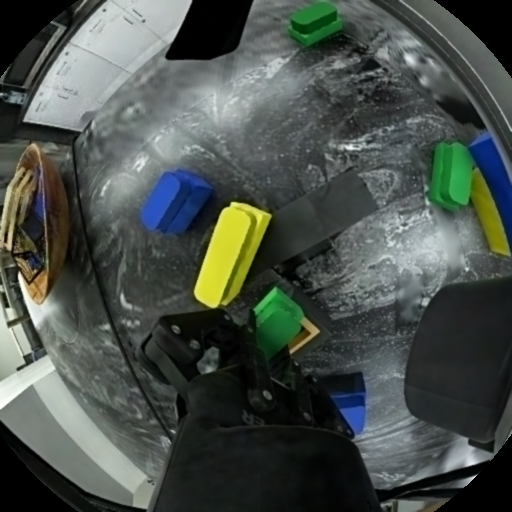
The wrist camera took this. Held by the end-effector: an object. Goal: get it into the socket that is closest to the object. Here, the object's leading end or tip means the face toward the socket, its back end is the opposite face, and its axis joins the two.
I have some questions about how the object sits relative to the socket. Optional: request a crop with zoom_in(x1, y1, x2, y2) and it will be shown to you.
zoom_in(160, 220, 340, 400)
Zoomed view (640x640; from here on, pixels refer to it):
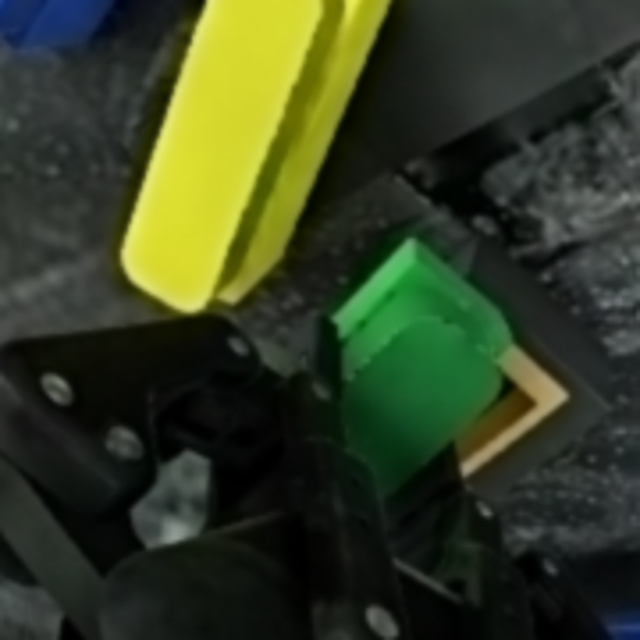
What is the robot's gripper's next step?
Tilt the object's back end 13.6 degrees left and 6.5 degrees away from the camera, pivoting on its leading end. Move the object 17.8 mm right and 22.1 mm away from the camera. Then slide it straight in.
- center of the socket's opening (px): [414, 433]
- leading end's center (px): [372, 361]
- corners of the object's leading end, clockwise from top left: [411, 234], [502, 312], [336, 469], [246, 403]
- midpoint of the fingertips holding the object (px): [358, 388]
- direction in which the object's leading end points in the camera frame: [0.01, -0.16, 0.99]
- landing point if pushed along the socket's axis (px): [380, 345]
